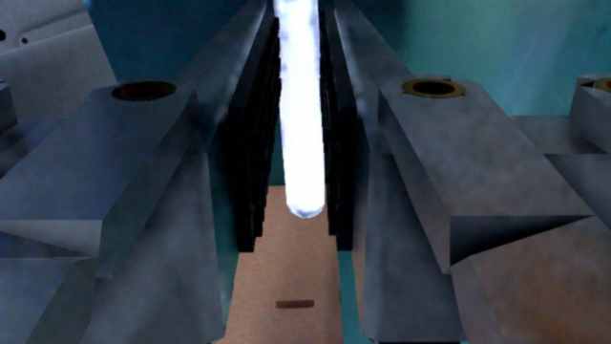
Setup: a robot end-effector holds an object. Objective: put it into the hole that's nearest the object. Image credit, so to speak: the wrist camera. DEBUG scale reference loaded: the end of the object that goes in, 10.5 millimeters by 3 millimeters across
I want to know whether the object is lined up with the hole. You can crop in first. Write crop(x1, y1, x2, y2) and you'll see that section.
crop(190, 70, 460, 340)
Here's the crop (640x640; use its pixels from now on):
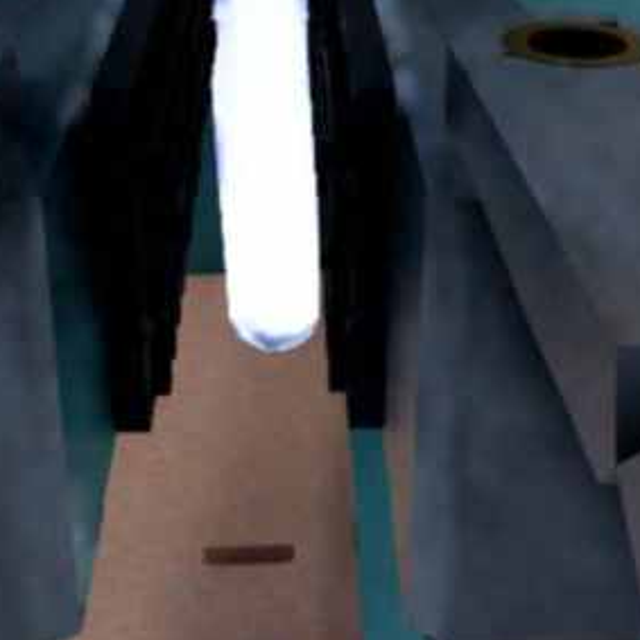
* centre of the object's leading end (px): (275, 344)
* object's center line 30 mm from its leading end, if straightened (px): (263, 97)
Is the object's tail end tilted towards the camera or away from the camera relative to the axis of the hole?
towards
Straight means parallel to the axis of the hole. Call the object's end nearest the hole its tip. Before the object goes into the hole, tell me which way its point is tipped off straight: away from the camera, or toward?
Away
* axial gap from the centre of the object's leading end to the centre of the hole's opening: 28 mm
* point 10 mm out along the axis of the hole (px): (244, 485)
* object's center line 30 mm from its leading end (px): (264, 113)
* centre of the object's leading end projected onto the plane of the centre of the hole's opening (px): (286, 542)
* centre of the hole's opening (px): (248, 555)
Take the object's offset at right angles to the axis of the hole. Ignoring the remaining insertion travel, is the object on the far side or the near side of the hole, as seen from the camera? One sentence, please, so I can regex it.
It is on the far side.
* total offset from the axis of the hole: 5 mm
